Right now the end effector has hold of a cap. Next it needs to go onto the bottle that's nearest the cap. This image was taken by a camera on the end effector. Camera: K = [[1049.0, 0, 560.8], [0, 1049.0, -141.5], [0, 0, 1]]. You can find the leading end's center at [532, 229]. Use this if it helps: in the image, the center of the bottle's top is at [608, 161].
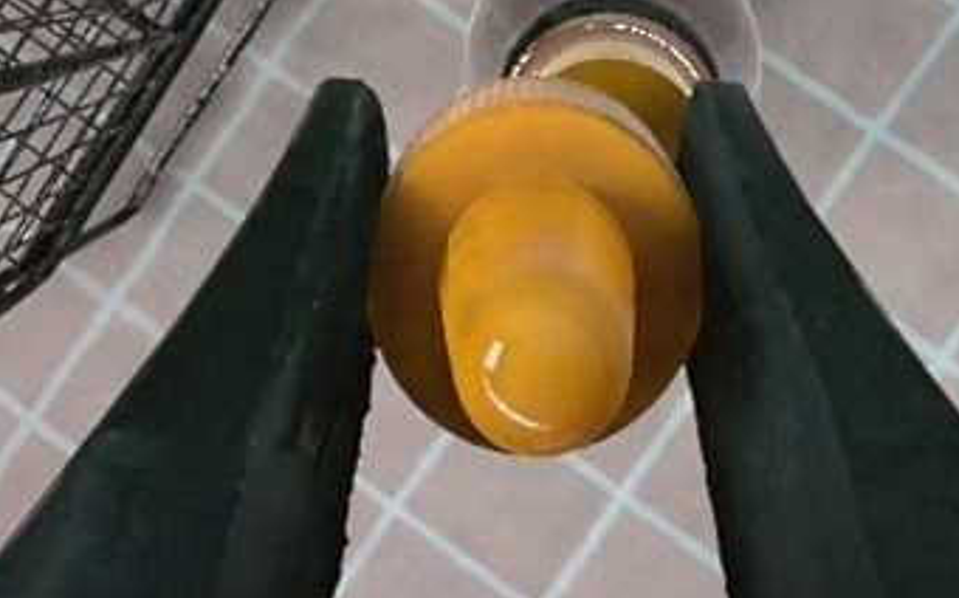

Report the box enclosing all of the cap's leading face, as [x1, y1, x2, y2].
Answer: [381, 75, 683, 389]
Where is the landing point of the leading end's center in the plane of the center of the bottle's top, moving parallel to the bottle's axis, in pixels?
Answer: [546, 175]
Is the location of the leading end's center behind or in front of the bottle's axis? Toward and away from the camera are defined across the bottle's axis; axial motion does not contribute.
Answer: behind
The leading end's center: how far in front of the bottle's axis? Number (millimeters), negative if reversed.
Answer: -3.0
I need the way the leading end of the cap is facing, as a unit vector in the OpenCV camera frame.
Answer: [-0.04, 0.14, 0.99]
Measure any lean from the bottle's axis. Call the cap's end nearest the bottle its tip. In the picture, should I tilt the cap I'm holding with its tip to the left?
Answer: No
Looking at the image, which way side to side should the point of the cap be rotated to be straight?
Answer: Right
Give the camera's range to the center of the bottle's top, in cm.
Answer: 13.5 cm
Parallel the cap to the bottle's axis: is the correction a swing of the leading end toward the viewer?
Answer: yes
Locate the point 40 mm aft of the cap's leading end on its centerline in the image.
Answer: [539, 354]
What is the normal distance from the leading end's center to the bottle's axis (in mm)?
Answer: 7.9 mm
